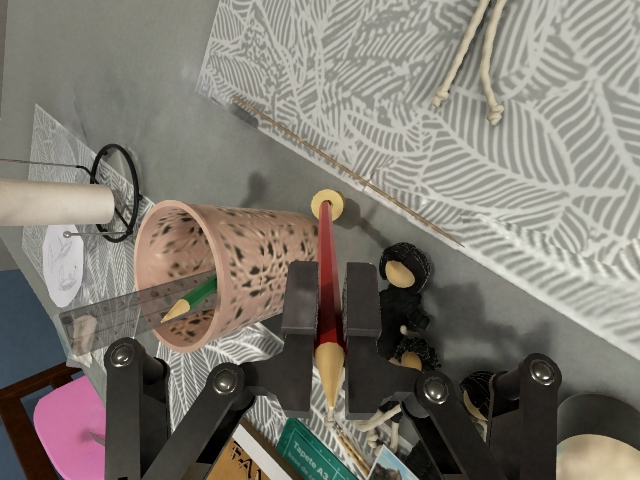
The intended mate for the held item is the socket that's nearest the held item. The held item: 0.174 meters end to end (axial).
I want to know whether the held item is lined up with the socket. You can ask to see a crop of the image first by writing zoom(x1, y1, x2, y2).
zoom(270, 150, 370, 250)
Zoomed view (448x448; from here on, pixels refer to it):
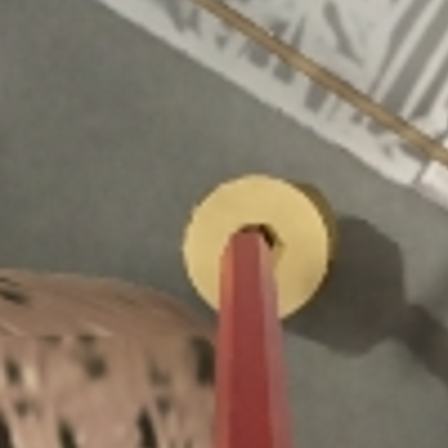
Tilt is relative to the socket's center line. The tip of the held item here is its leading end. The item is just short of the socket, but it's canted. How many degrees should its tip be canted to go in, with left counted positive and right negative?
+2°
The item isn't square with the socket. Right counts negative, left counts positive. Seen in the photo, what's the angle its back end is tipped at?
2°
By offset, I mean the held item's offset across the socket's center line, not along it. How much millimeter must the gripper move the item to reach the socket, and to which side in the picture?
2.4 mm to the right
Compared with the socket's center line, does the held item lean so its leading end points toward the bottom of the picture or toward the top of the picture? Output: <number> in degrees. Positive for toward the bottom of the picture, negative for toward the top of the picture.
-10
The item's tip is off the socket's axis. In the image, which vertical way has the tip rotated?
Up
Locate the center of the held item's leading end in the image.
(246, 252)
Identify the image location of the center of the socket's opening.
(256, 249)
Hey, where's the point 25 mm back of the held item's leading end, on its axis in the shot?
(248, 294)
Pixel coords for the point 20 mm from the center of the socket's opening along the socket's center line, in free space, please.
(263, 254)
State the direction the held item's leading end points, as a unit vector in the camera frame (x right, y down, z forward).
[0.01, -0.30, 0.95]
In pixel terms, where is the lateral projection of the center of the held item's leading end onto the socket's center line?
(263, 254)
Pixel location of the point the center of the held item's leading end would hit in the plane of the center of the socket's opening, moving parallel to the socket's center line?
(241, 247)
